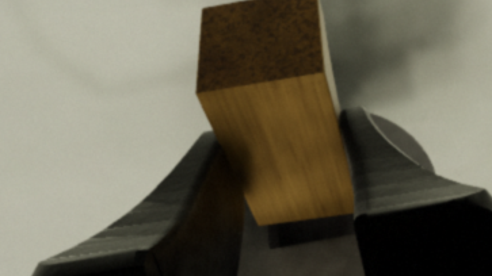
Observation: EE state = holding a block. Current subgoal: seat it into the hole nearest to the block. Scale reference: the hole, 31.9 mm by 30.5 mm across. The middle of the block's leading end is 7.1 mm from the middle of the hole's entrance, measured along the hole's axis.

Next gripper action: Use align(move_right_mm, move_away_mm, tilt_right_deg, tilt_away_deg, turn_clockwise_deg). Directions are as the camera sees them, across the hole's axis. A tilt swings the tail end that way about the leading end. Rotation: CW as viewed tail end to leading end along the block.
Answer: align(2.2, -1.9, 1, 4, -4)
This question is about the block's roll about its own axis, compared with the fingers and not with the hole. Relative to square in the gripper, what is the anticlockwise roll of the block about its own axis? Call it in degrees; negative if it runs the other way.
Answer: -2
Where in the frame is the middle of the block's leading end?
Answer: x=306, y=176
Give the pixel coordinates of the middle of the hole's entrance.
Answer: x=319, y=194
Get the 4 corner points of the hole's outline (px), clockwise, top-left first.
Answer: x=263, y=163, x=365, y=143, x=383, y=228, x=269, y=249
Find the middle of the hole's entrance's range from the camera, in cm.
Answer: 21.3 cm
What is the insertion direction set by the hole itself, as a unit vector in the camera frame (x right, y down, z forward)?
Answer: [0.23, 0.72, 0.65]
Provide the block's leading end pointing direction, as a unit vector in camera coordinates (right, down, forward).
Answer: [0.23, 0.68, 0.70]
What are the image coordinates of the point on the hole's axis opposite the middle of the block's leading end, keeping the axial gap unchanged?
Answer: x=315, y=179
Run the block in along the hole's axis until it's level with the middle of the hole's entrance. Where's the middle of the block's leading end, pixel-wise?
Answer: x=311, y=191
